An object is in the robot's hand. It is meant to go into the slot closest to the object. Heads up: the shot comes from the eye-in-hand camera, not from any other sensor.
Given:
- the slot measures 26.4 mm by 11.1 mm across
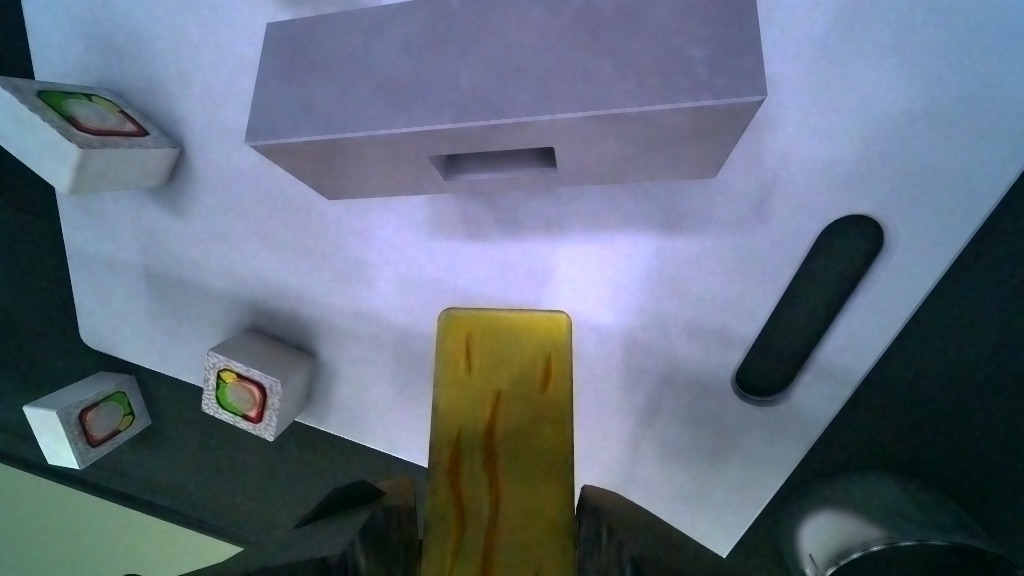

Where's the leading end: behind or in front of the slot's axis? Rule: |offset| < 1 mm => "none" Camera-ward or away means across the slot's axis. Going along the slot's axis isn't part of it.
Behind
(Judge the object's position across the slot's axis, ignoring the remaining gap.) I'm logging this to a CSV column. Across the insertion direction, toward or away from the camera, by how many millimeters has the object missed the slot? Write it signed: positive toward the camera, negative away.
-1.8
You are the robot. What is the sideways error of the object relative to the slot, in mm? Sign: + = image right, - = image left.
+3.4 mm
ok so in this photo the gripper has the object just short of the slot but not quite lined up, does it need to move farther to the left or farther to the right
farther to the left
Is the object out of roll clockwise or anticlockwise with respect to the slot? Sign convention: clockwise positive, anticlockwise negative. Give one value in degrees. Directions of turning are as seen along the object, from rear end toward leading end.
14
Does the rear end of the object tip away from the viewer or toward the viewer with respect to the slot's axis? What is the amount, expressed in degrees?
Toward, 2 degrees
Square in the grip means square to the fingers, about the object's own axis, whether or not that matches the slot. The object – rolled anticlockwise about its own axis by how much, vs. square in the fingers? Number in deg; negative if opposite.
-5
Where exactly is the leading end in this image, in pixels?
(504, 312)
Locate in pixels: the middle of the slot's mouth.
(494, 165)
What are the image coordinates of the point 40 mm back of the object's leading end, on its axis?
(499, 534)
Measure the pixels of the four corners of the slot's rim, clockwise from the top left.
(426, 156), (553, 146), (558, 174), (445, 181)
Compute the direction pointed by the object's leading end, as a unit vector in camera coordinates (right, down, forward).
[0.02, -0.97, 0.25]
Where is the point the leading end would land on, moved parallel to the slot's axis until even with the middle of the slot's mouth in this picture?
(509, 170)
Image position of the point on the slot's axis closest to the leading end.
(488, 310)
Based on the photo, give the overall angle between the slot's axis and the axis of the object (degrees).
2 degrees
